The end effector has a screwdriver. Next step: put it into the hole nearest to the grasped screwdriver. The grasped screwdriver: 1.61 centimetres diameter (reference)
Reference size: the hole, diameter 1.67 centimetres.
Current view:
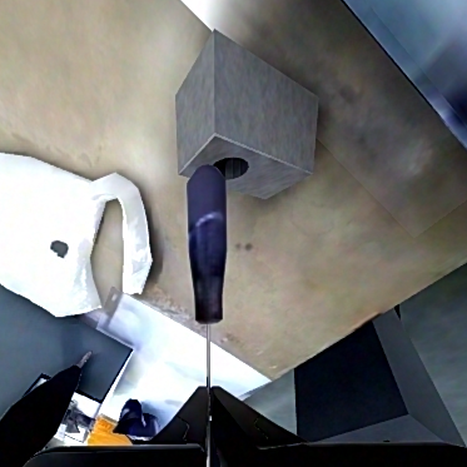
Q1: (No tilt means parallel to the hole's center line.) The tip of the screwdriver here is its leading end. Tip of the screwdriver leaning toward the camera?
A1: No
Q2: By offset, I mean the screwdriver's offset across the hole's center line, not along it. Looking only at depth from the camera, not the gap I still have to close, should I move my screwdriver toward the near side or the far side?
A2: Toward the far side.
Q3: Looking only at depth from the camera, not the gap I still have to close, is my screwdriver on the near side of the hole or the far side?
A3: It's on the near side.
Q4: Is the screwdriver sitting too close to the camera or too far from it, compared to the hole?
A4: Too close
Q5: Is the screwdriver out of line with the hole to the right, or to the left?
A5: left
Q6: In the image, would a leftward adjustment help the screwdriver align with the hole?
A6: No
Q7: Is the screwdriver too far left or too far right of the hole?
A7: left
